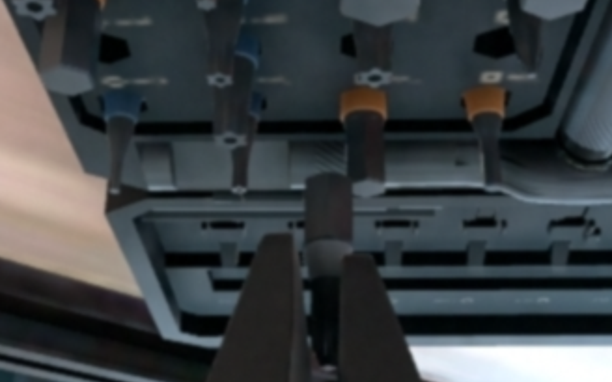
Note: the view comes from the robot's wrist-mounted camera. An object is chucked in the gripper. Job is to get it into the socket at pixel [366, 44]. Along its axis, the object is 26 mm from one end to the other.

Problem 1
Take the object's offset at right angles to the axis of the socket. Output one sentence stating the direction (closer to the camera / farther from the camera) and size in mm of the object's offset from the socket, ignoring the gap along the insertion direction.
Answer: The object is 9 mm farther from the camera.
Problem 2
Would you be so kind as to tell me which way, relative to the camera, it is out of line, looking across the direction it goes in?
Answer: Away from the camera
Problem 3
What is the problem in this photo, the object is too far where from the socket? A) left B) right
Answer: A
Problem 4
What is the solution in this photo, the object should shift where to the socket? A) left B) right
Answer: B
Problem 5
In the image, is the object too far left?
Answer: Yes
